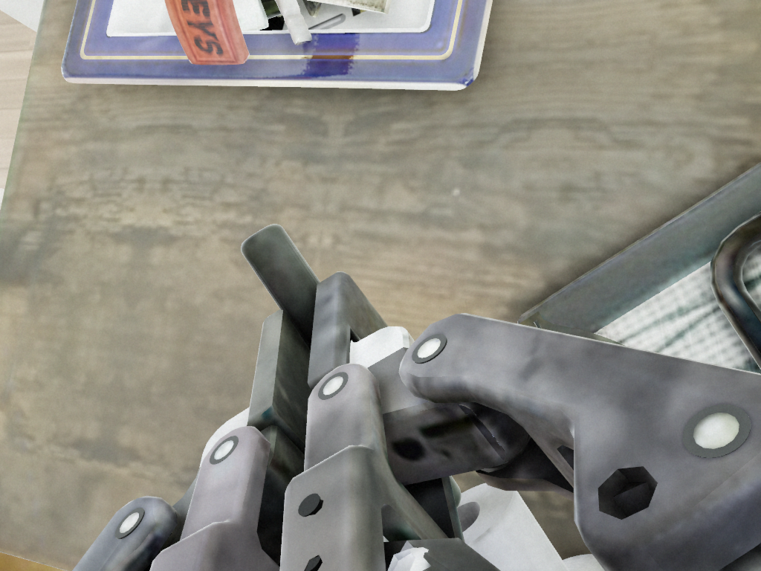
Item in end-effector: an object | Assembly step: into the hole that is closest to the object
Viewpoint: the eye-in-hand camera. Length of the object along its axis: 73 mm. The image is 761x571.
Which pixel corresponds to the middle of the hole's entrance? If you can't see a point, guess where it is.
(457, 520)
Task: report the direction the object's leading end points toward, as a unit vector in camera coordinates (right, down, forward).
[0.56, 0.83, 0.05]
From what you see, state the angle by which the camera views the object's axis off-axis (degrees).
71
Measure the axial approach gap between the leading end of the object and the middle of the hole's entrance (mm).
2.6
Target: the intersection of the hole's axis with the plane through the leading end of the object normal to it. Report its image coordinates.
(450, 510)
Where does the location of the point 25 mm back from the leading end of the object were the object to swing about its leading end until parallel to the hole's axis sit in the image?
(382, 415)
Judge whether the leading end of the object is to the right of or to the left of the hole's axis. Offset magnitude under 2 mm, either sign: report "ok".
ok
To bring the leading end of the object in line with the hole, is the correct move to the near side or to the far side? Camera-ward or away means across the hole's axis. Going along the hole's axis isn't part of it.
Near side
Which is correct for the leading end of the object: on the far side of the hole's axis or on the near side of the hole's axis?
Far side
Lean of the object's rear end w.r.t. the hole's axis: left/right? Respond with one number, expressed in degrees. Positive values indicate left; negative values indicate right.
1
